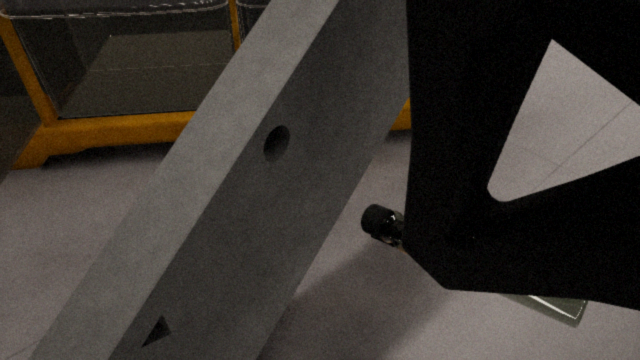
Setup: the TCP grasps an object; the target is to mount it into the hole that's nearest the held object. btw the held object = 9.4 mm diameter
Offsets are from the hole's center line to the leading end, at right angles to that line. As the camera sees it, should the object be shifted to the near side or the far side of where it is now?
the near side
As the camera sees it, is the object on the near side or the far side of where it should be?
the far side
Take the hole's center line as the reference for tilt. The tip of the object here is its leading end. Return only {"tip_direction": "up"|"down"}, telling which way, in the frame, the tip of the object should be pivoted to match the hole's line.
{"tip_direction": "up"}
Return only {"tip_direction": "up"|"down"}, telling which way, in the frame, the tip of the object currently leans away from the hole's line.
{"tip_direction": "down"}
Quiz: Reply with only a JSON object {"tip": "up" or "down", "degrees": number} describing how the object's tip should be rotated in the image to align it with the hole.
{"tip": "up", "degrees": 4}
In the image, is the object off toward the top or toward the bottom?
Bottom
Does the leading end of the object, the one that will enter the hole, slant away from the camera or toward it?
away
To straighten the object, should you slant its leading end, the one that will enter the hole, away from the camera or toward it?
toward
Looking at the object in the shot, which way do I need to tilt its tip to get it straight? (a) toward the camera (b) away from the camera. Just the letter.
a
